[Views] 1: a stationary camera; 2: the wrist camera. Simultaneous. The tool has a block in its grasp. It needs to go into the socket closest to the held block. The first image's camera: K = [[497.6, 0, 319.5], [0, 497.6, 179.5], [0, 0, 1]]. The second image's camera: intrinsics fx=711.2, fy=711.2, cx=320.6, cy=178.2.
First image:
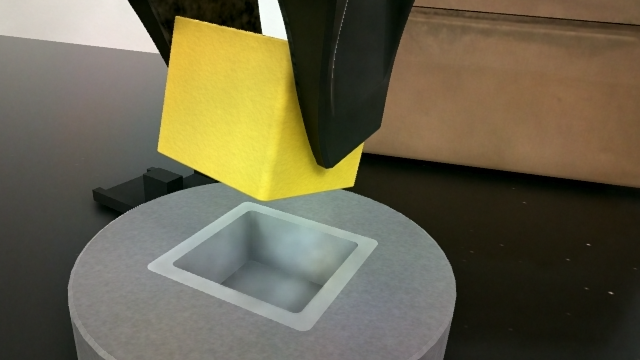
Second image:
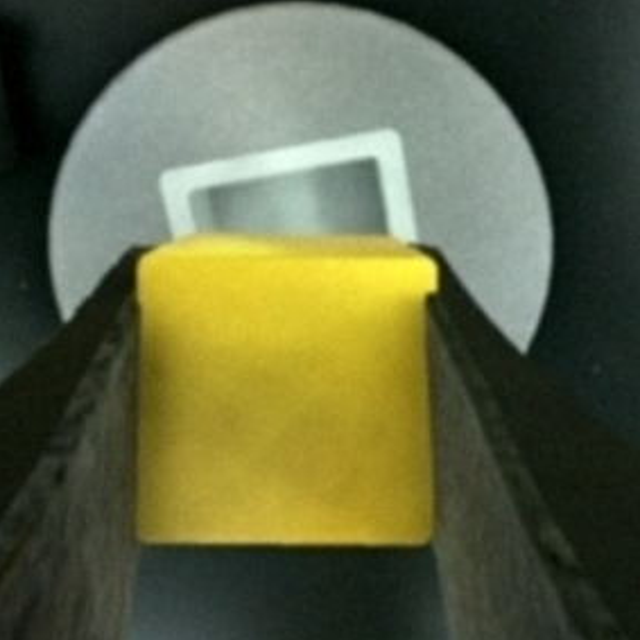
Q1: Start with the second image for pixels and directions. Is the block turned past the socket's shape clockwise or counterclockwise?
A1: clockwise

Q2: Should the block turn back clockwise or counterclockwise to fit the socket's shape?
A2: counterclockwise

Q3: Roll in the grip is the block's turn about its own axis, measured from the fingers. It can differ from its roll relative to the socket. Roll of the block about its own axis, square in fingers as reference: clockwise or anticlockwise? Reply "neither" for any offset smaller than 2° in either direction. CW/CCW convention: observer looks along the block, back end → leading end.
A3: neither

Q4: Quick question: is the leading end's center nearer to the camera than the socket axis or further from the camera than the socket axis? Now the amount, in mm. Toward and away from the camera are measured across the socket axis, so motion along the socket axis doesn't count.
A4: 4.6 mm further

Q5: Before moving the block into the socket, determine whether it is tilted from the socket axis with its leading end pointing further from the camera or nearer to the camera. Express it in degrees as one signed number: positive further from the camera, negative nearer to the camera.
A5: 12

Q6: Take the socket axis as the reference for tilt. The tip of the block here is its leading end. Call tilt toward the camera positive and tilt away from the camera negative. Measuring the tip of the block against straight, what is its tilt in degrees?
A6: -12°

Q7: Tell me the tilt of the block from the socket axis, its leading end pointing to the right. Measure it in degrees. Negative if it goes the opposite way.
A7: 0
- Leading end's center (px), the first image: (258, 169)
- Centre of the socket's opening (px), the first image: (270, 253)
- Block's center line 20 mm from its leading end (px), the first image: (274, 87)
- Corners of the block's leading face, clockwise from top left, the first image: (154, 150), (255, 146), (355, 186), (262, 203)
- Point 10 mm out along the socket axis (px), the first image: (271, 221)
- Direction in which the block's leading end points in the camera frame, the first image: [-0.21, 0.94, 0.25]
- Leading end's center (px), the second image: (291, 340)
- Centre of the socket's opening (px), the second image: (299, 261)
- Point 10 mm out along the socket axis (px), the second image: (297, 279)
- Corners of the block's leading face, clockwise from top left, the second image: (183, 232), (402, 236), (399, 447), (179, 445)
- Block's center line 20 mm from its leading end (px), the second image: (288, 374)
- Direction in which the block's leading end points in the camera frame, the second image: [-0.02, 0.00, 1.00]
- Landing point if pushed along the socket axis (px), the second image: (297, 283)
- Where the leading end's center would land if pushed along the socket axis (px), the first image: (257, 259)

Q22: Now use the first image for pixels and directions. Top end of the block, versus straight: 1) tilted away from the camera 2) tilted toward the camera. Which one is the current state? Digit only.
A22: 1

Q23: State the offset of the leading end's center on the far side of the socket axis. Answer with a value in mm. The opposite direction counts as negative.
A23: -3.0

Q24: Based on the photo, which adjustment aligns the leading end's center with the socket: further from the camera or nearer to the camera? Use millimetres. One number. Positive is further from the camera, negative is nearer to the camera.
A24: 3.0
